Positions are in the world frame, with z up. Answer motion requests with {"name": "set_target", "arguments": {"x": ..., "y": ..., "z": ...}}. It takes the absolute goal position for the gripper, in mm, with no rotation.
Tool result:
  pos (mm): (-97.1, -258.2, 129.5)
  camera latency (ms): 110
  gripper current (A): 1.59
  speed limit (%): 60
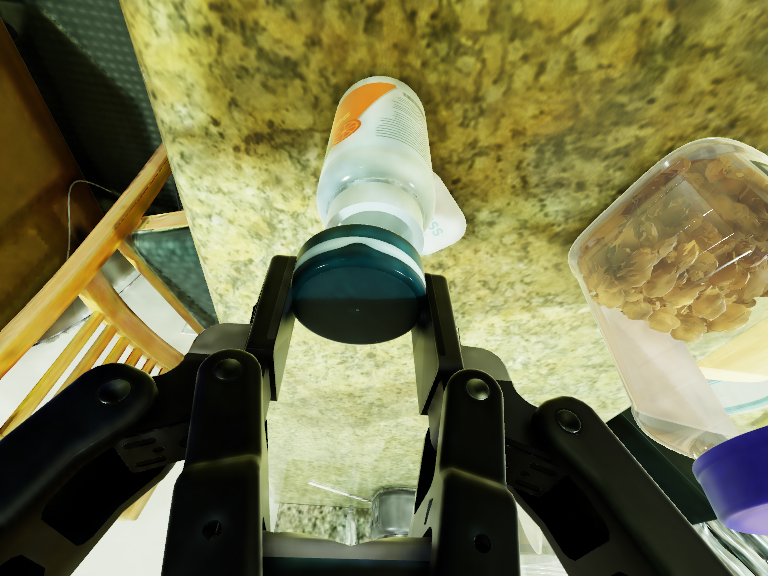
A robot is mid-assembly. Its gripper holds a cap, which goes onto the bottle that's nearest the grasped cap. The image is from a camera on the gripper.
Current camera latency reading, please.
110 ms
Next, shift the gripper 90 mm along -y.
{"name": "set_target", "arguments": {"x": -97.1, "y": -348.2, "z": 129.5}}
